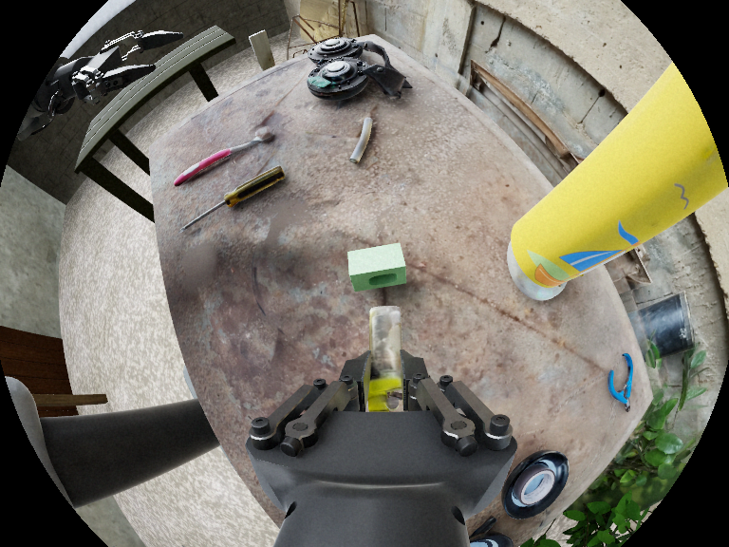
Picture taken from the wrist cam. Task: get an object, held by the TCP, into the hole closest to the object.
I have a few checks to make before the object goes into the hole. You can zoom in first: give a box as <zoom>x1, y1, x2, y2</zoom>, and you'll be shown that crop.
<zoom>290, 250, 480, 440</zoom>
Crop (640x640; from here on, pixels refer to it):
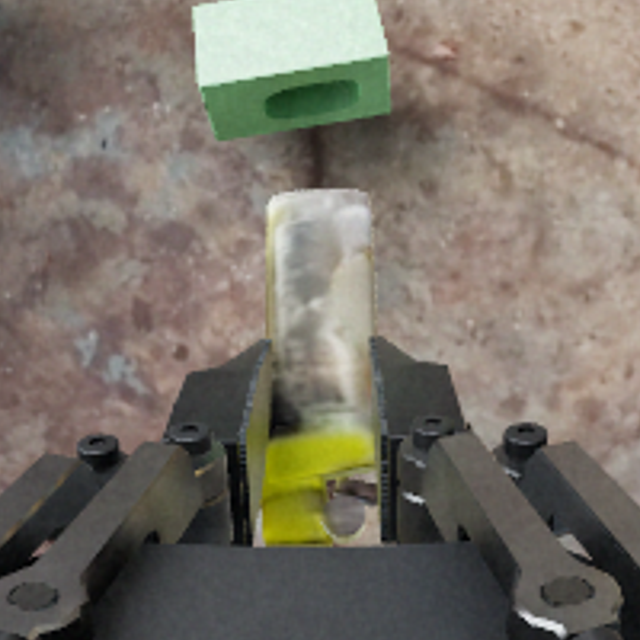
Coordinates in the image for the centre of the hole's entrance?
(312, 100)
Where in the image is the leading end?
(318, 201)
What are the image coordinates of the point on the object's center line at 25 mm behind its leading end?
(321, 291)
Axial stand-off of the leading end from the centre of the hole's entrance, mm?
30.5 mm
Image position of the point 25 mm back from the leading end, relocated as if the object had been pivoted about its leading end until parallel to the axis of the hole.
(332, 295)
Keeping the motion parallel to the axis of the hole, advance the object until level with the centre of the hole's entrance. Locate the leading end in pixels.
(302, 102)
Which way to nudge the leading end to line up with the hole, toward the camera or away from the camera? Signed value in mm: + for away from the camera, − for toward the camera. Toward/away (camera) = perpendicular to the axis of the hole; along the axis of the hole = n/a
-0.3
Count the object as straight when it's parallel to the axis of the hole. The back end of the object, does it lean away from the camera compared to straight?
No
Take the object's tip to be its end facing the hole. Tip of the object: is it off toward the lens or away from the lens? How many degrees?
Away from the lens, 5°
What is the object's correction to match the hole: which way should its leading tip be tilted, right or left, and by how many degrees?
Left, 6 degrees
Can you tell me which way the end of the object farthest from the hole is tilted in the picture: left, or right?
Left
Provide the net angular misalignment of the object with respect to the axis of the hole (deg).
7
